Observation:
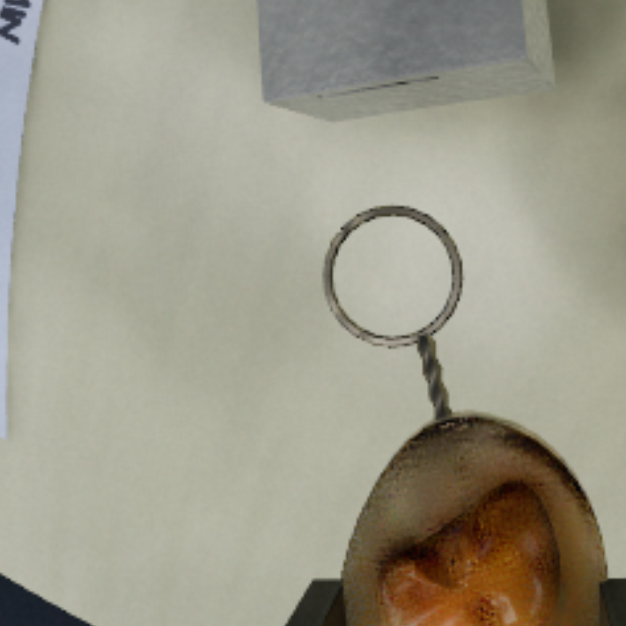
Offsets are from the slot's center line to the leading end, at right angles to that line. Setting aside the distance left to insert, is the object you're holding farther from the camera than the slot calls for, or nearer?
Nearer
